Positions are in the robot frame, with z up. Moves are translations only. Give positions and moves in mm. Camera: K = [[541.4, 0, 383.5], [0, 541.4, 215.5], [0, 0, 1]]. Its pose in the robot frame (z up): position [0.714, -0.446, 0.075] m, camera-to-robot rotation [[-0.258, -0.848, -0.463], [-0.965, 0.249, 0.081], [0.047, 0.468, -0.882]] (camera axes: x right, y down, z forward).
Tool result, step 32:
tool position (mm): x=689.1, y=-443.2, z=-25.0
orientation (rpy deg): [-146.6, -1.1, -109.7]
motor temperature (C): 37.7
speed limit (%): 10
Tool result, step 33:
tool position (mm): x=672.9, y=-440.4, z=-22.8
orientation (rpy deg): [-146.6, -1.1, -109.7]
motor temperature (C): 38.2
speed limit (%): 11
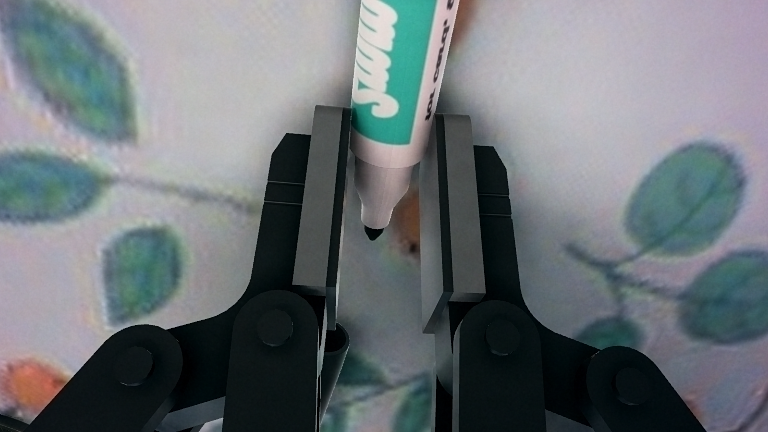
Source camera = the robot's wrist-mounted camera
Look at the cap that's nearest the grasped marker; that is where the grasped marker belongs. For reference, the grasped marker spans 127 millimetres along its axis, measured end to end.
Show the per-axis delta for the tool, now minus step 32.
x=-16.2, y=2.8, z=2.2
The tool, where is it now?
x=672.9, y=-440.4, z=-22.8
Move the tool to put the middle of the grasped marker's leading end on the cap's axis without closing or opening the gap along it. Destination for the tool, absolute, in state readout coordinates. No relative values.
x=675.1, y=-436.8, z=-25.7
